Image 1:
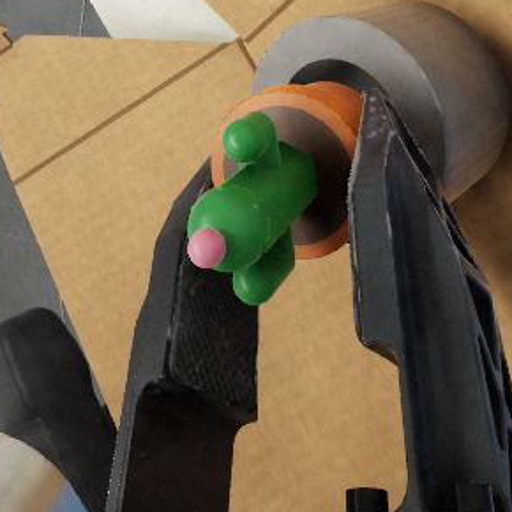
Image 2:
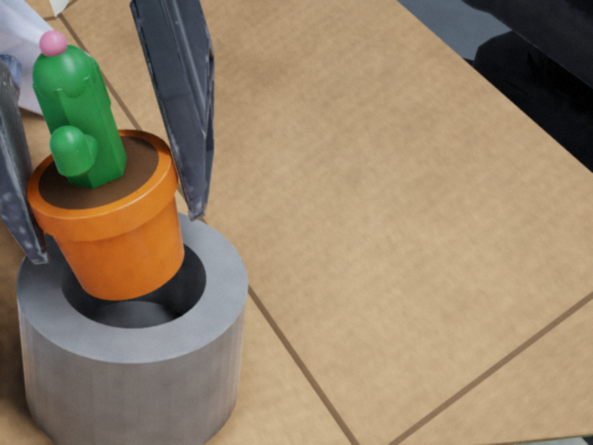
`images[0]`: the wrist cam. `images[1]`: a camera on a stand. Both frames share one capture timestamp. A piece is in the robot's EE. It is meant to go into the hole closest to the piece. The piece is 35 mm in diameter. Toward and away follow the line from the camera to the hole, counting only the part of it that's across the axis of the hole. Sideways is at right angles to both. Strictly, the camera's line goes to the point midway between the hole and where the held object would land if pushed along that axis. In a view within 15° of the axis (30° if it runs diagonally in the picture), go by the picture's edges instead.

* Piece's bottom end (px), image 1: (330, 136)
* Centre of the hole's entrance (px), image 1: (337, 131)
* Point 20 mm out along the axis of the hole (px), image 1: (289, 154)
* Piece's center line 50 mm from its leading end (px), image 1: (242, 215)
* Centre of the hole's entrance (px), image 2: (134, 276)
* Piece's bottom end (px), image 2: (131, 264)
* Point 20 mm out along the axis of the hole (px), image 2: (134, 215)
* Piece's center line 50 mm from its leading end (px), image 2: (71, 95)
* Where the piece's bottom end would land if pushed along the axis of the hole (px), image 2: (131, 276)
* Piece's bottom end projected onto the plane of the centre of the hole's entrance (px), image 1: (339, 131)
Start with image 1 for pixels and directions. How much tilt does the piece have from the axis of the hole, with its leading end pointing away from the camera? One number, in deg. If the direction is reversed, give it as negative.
14
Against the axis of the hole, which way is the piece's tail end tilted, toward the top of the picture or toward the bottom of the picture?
Down
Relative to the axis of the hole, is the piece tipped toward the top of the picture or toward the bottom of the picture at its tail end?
Down
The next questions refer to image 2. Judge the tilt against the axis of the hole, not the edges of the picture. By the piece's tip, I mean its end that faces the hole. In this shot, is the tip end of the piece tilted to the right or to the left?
It's tilted to the right.
